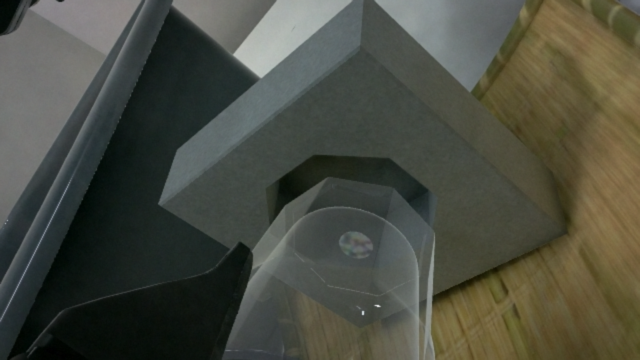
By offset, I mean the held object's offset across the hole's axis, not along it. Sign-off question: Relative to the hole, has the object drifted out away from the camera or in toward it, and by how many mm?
In toward the camera, 10.4 mm
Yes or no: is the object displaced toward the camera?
Yes
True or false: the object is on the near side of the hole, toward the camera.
True
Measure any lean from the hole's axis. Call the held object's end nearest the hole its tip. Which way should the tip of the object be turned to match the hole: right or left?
Left
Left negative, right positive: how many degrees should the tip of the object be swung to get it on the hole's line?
-10°
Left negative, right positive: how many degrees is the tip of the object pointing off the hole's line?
10°
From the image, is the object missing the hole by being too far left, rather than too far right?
No
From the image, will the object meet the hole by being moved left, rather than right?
Yes
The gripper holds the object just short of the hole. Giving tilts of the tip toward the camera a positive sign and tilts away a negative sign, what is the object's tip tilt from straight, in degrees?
-10°
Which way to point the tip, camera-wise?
Toward the camera.
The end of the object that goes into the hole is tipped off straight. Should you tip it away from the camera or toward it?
toward
